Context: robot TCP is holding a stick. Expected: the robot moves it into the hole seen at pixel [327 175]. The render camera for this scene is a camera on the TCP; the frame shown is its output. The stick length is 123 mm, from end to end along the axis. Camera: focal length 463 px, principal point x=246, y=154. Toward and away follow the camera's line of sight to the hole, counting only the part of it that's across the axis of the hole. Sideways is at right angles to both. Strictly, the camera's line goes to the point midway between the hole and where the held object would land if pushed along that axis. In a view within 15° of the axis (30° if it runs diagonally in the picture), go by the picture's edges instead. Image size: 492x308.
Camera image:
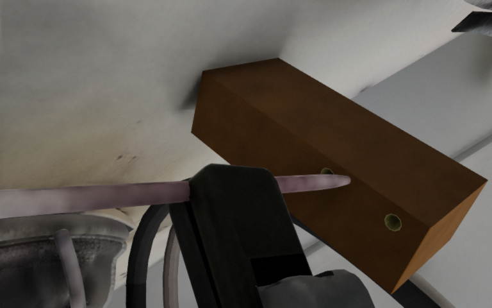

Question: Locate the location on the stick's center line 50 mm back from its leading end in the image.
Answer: x=226, y=188

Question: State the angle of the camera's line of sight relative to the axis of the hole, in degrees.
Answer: 39.9 degrees

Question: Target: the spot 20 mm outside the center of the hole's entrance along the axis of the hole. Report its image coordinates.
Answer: x=288, y=194

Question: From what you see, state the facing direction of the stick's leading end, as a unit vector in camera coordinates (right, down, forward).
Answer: [0.70, 0.00, 0.71]

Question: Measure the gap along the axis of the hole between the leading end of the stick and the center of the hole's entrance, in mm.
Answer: 5 mm

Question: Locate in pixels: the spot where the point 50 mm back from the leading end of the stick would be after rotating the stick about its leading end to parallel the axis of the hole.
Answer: x=227, y=242

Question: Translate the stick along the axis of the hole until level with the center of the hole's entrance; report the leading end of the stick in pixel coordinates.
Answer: x=356, y=175

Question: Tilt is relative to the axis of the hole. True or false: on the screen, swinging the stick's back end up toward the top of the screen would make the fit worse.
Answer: True

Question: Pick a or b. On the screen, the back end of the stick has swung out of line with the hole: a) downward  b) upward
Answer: b

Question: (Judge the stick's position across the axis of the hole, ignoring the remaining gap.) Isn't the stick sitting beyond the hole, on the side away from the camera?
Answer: No

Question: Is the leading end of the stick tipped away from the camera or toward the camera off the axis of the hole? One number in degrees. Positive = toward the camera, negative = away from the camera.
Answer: -7.6

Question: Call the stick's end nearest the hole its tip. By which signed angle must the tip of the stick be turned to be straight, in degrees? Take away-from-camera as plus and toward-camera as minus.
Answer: -7.6°

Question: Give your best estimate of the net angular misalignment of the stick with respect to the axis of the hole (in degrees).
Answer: 14.8 degrees
